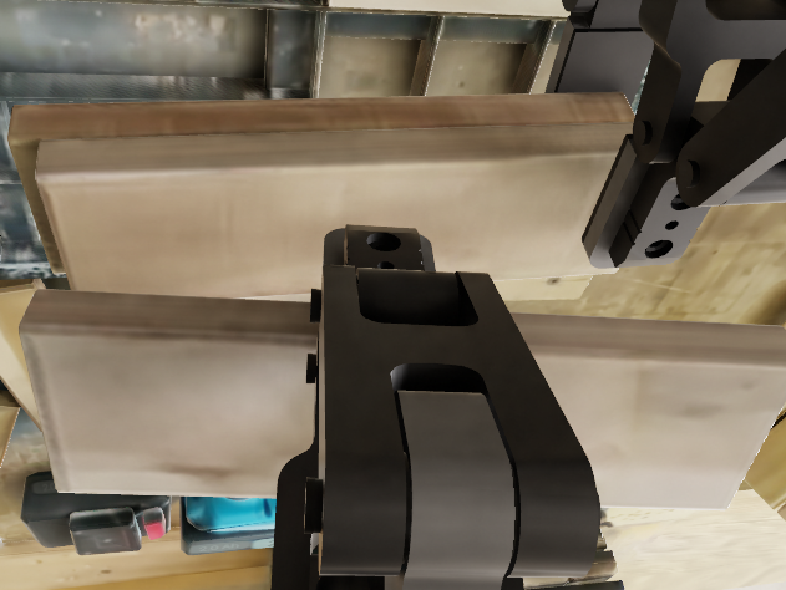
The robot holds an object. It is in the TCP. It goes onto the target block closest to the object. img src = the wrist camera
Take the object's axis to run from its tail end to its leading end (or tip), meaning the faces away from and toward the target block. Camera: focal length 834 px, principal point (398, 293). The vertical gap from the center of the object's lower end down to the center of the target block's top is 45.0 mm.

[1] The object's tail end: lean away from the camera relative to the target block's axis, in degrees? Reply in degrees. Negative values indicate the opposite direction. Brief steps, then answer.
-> Leading end at (412, 389)
10 mm back along its center line: (415, 424)
If it were straight, that would be at (421, 431)
The difference has a component of 6.0 px towards the camera
At about 2.25 px/mm, that's 6.0 / 2.25 = 2.7 mm
Its tail end leans asin(2.7 / 10) = 16° that way, so its leading end points away from the camera
So: -16
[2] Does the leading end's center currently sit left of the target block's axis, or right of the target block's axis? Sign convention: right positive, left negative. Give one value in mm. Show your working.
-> Leading end at (412, 389), target block at (371, 234)
Gap along the axis ≈ 45.0 mm
Pushed straight on, it lands at (379, 232)
Its miss has a component of 8.0 px right
Scale that way ≈ 4.08 px/mm
Offset = 8.0 / 4.08 = 2.0 mm
So: 2.0
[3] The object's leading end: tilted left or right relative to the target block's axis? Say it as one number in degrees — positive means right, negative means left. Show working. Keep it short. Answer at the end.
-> Leading end at (412, 389)
10 mm back along its center line: (415, 424)
If it were straight, that would be at (421, 431)
The difference has a component of 4.5 px left
At about 4.88 px/mm, that's 4.5 / 4.88 = 0.9 mm
Its tail end leans asin(0.9 / 10) = 5° that way, so its leading end points right
So: 5
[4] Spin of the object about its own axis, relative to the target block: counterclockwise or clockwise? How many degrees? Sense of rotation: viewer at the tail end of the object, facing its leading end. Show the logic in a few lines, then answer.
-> Across its leading end, its midline runs from (55, 375) to (742, 402)
Matched to the target block, that would run from (56, 379) to (744, 399)
So it's rolled about 1° clockwise
So: 1 degree clockwise
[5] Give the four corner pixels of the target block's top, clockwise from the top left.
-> (32, 176), (680, 151), (617, 275), (75, 313)
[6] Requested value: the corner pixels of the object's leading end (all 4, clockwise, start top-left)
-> (36, 285), (783, 323), (708, 471), (71, 451)
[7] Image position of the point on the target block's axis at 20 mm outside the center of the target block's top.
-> (384, 298)
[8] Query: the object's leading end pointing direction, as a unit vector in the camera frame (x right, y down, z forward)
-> [-0.04, -0.62, 0.78]
